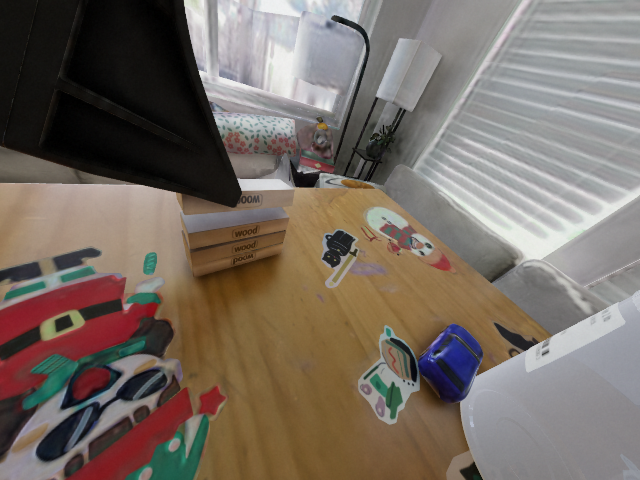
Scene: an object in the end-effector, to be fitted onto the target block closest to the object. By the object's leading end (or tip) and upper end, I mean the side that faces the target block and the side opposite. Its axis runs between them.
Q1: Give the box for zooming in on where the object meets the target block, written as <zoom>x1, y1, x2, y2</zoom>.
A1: <zoom>100, 90, 340, 330</zoom>
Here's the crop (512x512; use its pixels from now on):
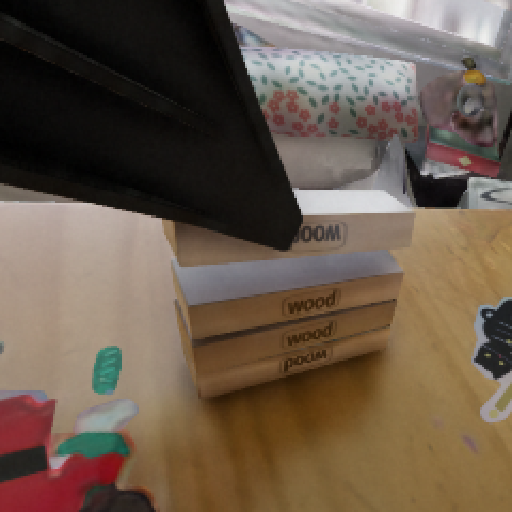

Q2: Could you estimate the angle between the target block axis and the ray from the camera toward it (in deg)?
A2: 53 degrees

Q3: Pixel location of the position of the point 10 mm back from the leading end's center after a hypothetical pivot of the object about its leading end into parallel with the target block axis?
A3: (302, 216)

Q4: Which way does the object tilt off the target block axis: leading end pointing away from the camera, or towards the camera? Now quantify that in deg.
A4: Towards, 11 degrees

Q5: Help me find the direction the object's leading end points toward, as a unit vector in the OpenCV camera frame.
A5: [-0.22, 0.84, 0.50]

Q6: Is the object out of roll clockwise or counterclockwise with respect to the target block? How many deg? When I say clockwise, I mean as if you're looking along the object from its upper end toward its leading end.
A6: 0 degrees

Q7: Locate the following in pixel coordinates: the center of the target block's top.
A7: (300, 265)

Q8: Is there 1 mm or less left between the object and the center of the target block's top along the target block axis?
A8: No

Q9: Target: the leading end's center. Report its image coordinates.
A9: (300, 241)

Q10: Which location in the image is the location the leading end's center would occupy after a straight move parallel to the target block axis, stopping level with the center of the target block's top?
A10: (299, 265)

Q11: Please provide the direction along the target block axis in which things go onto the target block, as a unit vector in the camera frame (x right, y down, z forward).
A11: [-0.31, 0.72, 0.63]

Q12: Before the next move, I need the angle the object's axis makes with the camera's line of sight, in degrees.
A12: 66 degrees

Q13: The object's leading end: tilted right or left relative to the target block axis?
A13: Right

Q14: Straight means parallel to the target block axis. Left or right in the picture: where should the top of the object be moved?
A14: Right

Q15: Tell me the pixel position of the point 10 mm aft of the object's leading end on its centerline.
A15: (301, 214)
